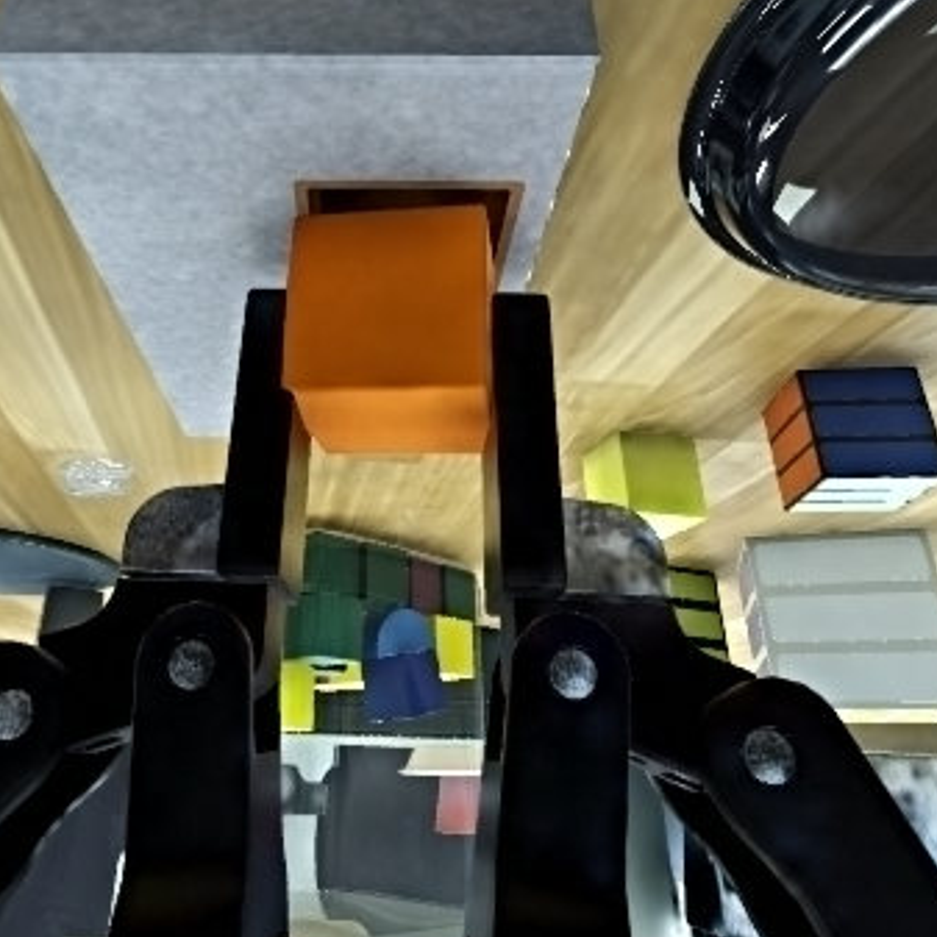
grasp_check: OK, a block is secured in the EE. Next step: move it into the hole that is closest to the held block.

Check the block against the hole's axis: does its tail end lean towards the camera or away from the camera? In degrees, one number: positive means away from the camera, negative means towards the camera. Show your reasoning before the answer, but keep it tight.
If it were straight, the block would be seen about 57° from end-on
It's seen about 60° from end-on
Its tail end leans 60 - 57 = 3° away from the camera, so its leading end points towards the camera
=> +3
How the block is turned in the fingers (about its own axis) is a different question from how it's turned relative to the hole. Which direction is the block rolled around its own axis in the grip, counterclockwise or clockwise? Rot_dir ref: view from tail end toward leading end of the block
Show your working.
Across its leading end, its midline runs from [317, 262] to [492, 253]
Square in the fingers, that would run from [314, 255] to [492, 260]
So it's rolled about 9° counterclockwise
=> Counterclockwise
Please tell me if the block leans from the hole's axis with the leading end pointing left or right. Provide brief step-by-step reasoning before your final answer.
Leading end at [402, 257]
20 mm back along its center line: [396, 385]
If it were straight, that would be at [403, 382]
The difference has a component of 6.4 px left
At about 7.4 px/mm, that's 6.4 / 7.4 = 0.9 mm
Its tail end leans asin(0.9 / 20) = 3° that way, so its leading end points right
=> Right
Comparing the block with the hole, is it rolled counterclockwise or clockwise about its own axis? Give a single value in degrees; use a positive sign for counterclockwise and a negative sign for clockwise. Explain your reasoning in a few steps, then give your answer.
Across its leading end, its midline runs from [317, 262] to [492, 253]
Matched to the hole, that would run from [314, 253] to [491, 261]
So it's rolled about 11° counterclockwise
=> +11
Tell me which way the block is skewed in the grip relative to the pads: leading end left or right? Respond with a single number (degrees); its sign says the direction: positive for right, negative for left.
+1
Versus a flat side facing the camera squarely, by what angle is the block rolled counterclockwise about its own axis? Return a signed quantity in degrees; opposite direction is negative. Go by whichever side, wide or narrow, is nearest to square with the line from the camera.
+10
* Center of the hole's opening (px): [404, 246]
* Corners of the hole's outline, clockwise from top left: [306, 187], [511, 189], [485, 295], [317, 292]
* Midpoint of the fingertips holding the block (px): [396, 327]
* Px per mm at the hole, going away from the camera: 3.8
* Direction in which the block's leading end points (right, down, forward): [0.06, -0.90, 0.43]
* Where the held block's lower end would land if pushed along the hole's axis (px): [402, 246]
